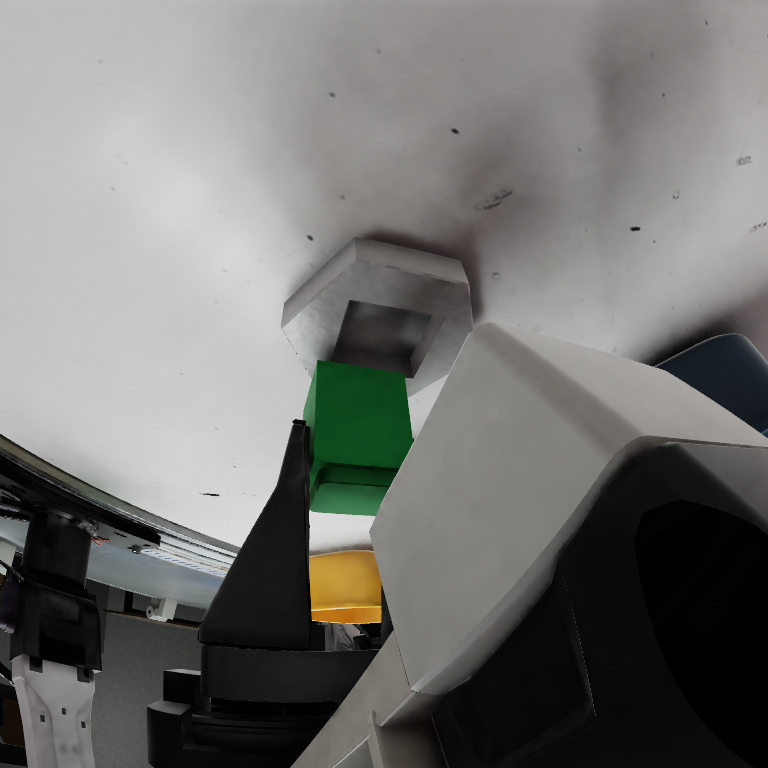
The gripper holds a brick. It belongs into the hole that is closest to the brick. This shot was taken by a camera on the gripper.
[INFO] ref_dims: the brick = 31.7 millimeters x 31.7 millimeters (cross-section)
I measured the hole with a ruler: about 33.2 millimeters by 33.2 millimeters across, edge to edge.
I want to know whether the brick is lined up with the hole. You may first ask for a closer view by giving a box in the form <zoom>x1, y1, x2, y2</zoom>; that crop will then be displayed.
<zoom>210, 250, 490, 530</zoom>
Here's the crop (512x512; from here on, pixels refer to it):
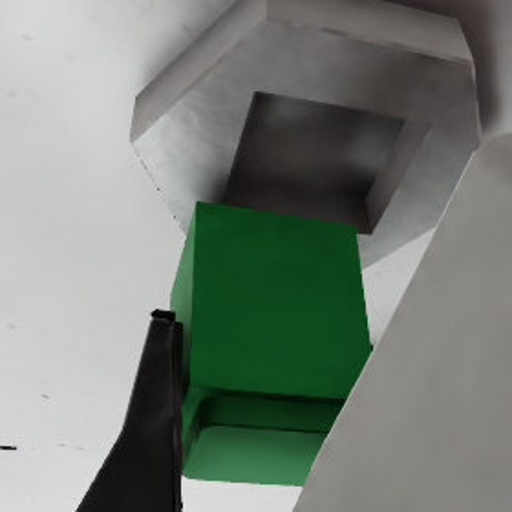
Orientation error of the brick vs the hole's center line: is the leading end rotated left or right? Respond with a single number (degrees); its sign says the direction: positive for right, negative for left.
0
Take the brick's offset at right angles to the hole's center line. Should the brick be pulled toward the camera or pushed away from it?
pulled
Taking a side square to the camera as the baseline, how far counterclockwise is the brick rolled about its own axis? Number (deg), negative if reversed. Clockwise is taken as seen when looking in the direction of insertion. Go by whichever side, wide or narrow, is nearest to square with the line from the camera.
-15
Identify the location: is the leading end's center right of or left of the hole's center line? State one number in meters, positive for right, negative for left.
-0.0134
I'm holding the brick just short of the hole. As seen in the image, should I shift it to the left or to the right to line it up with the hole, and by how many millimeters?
To the right, 13.4 mm
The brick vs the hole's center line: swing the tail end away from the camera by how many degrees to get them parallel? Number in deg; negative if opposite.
0
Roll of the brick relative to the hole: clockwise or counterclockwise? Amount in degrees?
clockwise, 1°
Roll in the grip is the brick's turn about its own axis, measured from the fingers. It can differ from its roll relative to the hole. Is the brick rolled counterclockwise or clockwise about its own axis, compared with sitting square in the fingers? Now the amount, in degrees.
0°
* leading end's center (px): (257, 261)
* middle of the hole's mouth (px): (319, 171)
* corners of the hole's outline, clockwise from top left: (254, 90), (432, 123), (371, 235), (217, 215)
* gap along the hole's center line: 0.0057 m
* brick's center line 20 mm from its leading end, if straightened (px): (260, 345)
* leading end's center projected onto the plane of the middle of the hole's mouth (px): (257, 240)
